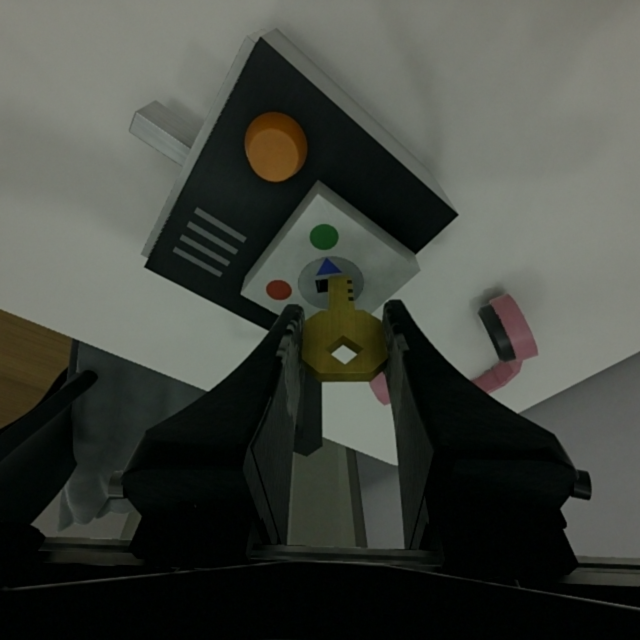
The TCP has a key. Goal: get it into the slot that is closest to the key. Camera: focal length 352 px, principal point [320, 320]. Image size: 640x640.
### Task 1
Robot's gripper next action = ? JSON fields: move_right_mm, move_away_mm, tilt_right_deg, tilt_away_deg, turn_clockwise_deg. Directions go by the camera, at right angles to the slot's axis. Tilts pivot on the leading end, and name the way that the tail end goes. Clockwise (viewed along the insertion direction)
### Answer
{"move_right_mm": -4.0, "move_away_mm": 7.9, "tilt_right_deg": 0, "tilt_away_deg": -1, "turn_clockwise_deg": -7}
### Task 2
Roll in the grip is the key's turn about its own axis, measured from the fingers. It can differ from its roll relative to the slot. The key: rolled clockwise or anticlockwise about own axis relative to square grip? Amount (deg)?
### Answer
2 degrees clockwise
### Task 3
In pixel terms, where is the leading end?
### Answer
[339, 277]
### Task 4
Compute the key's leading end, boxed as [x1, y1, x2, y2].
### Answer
[328, 274, 350, 280]
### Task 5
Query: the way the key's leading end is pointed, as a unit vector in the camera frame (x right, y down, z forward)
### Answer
[0.01, -0.68, 0.74]
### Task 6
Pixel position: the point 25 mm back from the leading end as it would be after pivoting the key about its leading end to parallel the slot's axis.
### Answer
[342, 315]
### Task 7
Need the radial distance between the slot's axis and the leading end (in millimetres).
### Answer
8.8
